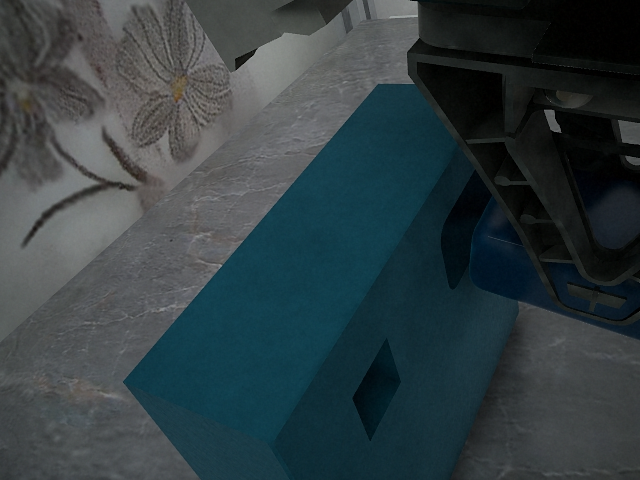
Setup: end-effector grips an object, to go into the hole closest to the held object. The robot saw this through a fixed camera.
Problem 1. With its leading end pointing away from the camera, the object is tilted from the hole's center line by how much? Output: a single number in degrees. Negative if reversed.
-7.5

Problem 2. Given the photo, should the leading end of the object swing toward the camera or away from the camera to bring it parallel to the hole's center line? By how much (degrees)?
7.5° away

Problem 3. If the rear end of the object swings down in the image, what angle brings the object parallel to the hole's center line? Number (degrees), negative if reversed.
-8.0

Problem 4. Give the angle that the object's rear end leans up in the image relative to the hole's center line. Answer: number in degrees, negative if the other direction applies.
-8.0
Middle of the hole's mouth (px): (470, 220)
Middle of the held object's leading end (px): (488, 217)
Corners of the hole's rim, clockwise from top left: (488, 146), (496, 210), (451, 297), (438, 232)
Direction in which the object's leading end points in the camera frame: [-0.87, -0.28, 0.41]
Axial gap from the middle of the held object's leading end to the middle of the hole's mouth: 0.50 cm
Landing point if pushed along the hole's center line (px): (470, 214)
